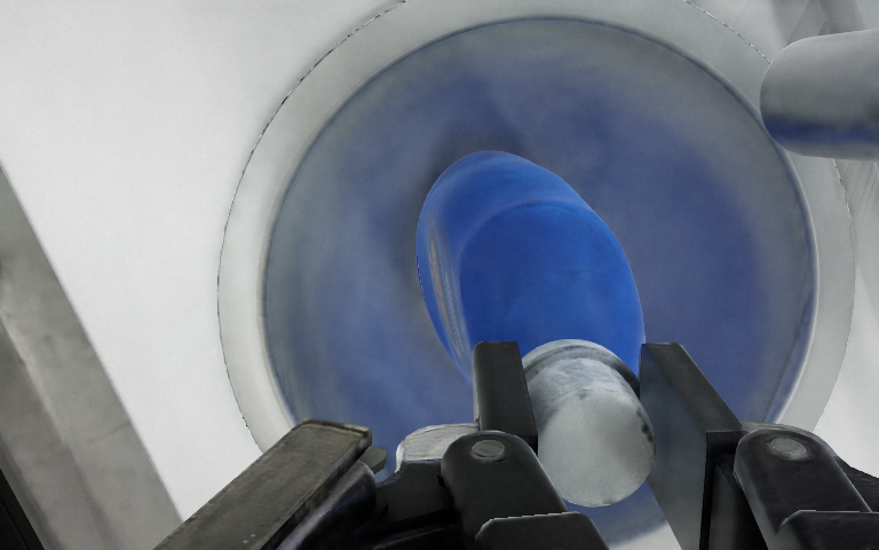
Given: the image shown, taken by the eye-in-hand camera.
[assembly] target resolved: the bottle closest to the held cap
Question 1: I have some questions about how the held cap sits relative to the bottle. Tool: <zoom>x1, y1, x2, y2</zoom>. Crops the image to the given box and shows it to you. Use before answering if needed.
<zoom>480, 250, 730, 500</zoom>
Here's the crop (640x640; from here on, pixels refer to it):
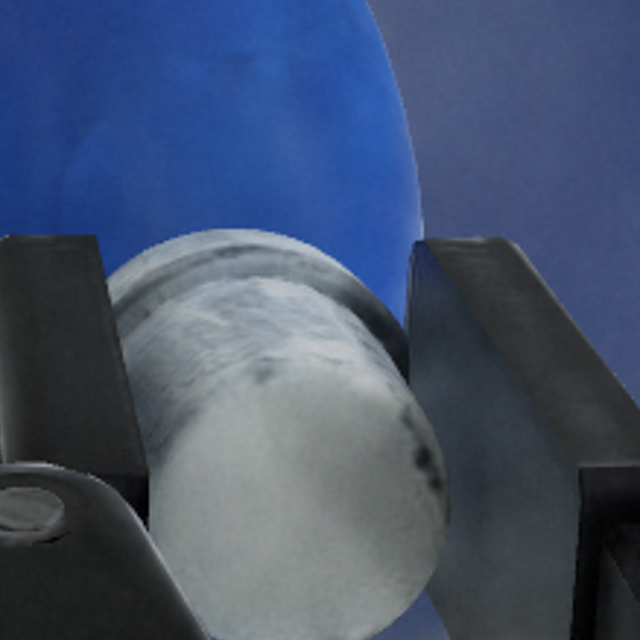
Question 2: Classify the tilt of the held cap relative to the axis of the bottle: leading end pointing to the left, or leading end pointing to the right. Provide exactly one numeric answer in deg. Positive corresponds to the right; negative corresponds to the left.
2
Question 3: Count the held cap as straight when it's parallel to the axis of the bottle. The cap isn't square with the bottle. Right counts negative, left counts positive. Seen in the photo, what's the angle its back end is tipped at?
2°
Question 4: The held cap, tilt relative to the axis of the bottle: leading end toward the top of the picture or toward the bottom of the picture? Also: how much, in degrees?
Down, 3°
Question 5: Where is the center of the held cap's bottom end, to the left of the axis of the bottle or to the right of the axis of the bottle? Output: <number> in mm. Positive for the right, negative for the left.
-7.2
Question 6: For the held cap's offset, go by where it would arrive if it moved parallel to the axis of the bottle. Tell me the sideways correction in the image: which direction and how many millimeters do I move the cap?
Right, 7.2 mm
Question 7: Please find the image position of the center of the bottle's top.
[242, 288]
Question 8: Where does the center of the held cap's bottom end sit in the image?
[227, 405]
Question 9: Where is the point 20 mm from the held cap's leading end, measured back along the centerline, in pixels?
[284, 490]
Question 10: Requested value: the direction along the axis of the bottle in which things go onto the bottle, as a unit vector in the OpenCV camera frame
[-0.08, -0.18, 0.98]
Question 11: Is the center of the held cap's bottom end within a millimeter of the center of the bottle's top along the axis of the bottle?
No
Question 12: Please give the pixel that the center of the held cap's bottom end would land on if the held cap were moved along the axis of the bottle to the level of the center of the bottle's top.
[154, 297]
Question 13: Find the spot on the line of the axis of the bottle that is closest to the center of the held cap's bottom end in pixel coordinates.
[328, 394]
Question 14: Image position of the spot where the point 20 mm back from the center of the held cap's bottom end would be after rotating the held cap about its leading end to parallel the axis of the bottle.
[294, 505]
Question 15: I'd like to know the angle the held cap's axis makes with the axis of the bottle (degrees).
3°
